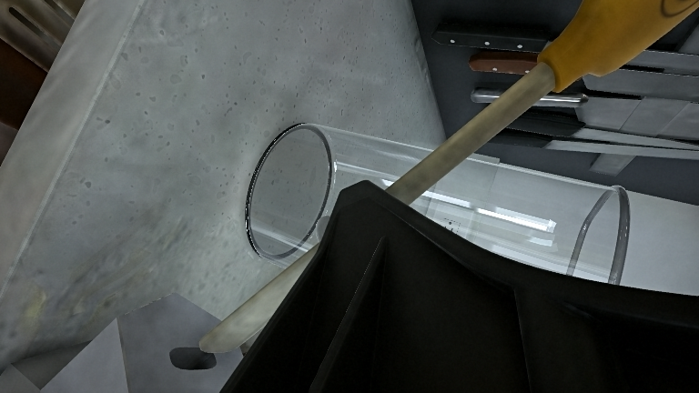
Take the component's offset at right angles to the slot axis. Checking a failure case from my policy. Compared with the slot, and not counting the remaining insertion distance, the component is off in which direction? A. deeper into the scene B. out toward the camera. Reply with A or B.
A
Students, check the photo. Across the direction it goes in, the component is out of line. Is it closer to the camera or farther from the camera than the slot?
Farther
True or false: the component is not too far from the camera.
False
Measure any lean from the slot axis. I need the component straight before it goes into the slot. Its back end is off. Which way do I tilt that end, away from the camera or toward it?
Away from the camera.
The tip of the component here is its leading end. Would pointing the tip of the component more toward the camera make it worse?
No
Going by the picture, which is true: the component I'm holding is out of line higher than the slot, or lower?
lower
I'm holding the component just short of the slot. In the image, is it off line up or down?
down
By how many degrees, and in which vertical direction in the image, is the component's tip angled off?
2° up
